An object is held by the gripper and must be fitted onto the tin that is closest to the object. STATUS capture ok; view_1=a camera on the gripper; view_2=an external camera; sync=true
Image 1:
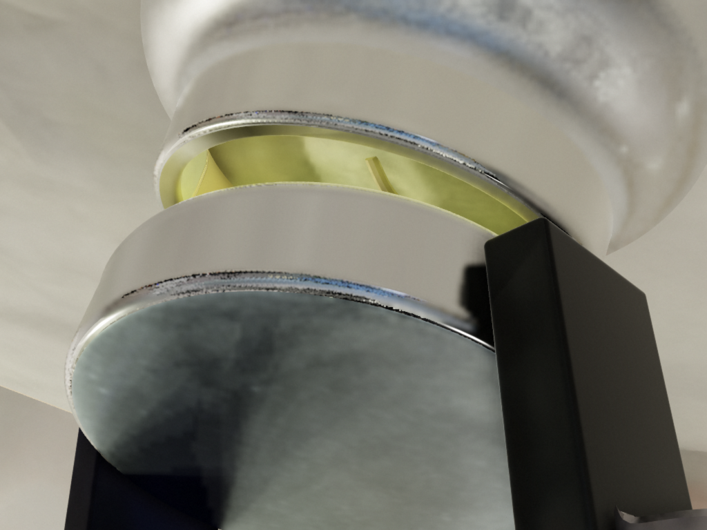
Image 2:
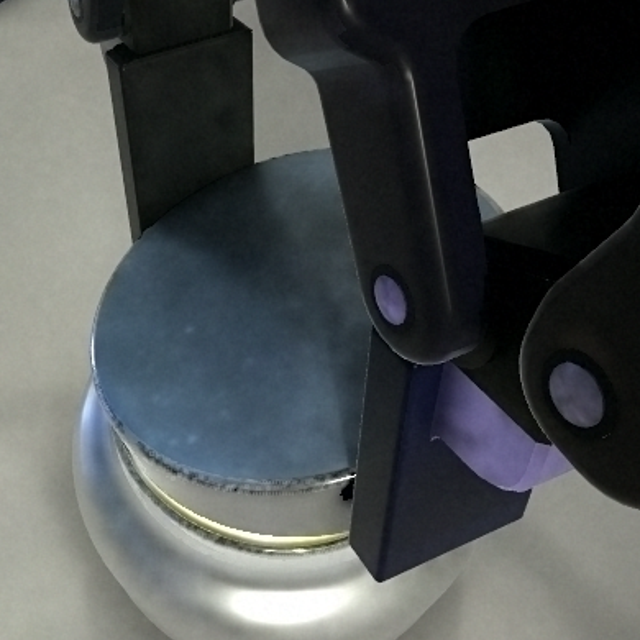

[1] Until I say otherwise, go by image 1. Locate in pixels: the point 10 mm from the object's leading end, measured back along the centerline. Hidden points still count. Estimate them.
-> (328, 430)

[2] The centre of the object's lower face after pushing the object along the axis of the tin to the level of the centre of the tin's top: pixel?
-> (368, 276)

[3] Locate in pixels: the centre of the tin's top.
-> (364, 260)

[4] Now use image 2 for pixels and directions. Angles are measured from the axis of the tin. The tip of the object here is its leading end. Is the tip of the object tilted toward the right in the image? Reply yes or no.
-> yes

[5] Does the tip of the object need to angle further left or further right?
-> Further left

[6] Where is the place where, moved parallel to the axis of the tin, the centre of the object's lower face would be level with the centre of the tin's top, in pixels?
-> (305, 384)

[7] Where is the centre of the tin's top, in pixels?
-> (277, 382)

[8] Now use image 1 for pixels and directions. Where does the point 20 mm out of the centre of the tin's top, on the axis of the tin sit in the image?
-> (319, 404)

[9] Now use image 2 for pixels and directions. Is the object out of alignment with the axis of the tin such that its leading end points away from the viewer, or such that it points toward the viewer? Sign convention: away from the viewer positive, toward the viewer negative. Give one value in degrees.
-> -9

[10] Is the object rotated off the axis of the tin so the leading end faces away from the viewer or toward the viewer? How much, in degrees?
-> Toward, 9 deg

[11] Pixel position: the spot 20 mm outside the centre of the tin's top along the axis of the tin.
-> (279, 324)

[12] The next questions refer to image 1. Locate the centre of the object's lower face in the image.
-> (342, 363)

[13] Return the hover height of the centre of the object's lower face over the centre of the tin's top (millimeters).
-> 12.8 mm

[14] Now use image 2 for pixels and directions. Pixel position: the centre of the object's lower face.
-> (308, 349)

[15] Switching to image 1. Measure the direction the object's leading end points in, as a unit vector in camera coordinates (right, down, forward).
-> [0.16, -0.74, 0.65]

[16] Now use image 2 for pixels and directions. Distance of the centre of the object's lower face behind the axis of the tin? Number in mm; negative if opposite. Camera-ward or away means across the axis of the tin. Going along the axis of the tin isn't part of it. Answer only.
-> -0.1

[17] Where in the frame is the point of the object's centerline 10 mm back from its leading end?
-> (295, 308)

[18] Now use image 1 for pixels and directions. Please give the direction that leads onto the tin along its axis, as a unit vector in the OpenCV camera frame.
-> [0.28, -0.87, 0.42]

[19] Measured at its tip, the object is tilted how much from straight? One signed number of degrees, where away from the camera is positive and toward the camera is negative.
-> +16°

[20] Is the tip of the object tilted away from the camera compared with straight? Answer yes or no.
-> yes

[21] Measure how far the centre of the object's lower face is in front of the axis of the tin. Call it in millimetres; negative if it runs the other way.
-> -4.5
